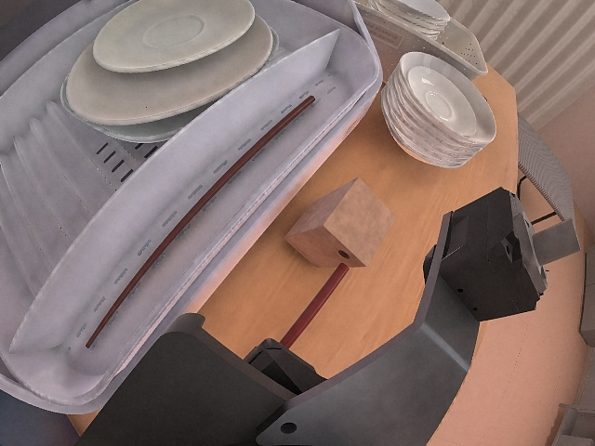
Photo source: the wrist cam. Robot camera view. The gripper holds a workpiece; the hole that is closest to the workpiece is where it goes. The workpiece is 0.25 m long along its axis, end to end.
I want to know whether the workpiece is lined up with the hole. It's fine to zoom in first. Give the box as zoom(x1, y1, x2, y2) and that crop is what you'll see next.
zoom(300, 220, 400, 320)
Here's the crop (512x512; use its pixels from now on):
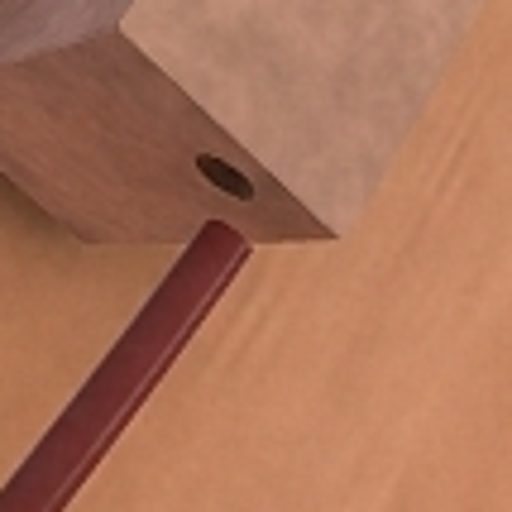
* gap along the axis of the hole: 5 mm
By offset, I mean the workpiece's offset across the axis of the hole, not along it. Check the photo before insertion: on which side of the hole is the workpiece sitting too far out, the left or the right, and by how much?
The right, 4 mm
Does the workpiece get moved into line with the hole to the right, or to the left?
left
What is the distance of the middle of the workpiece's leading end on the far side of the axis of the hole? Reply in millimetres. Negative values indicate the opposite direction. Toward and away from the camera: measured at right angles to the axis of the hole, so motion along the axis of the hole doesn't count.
2
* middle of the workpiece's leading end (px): (228, 236)
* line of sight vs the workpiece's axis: 71.3°
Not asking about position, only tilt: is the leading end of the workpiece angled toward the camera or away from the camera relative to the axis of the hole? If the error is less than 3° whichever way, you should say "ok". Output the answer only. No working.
ok
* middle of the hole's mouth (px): (224, 177)
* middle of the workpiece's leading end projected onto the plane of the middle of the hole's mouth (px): (251, 202)
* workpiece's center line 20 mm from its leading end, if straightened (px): (129, 383)
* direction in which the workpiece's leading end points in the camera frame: [0.61, -0.72, 0.34]
